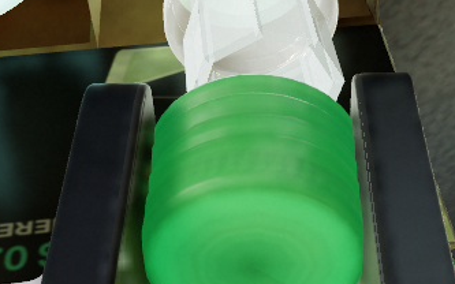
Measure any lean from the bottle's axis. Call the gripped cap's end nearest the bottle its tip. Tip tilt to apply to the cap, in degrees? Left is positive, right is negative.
+7°

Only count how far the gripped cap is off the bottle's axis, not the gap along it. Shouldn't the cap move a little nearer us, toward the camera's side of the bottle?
Yes

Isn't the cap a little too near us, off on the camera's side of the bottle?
No

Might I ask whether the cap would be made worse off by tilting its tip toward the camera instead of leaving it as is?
Yes

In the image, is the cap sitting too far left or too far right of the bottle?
Left
